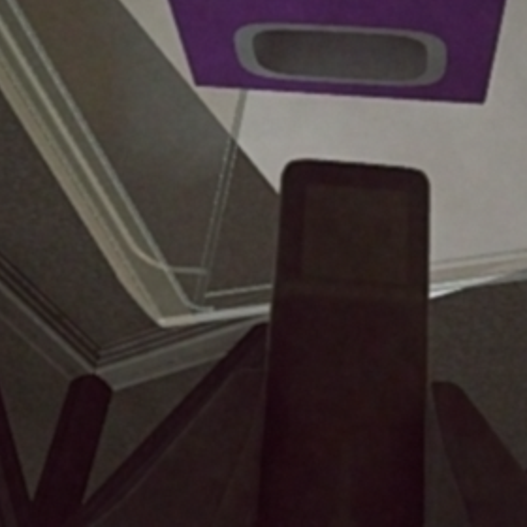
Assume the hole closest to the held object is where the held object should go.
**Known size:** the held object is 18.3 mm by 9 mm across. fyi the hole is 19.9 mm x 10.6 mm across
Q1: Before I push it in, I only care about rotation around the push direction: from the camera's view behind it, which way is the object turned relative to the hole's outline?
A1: Clockwise

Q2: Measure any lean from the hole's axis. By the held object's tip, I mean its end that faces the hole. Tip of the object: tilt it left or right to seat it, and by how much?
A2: Right by 2°

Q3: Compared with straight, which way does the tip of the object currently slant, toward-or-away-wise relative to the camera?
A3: Away from the camera

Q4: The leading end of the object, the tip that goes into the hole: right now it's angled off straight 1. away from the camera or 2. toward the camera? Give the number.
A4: 1

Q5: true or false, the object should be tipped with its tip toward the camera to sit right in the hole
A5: true

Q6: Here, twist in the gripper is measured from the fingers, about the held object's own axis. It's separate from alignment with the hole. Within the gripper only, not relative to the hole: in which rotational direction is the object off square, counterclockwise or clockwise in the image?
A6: Clockwise

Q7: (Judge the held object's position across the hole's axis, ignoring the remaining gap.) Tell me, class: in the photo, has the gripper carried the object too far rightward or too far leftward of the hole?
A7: It has carried it too far rightward.

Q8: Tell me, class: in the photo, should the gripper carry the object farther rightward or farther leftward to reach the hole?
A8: It should carry it farther leftward.

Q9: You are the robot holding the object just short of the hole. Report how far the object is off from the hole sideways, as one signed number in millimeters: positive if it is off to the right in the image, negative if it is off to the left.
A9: +3.1 mm

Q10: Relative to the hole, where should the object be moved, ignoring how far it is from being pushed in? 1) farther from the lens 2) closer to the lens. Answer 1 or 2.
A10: 2
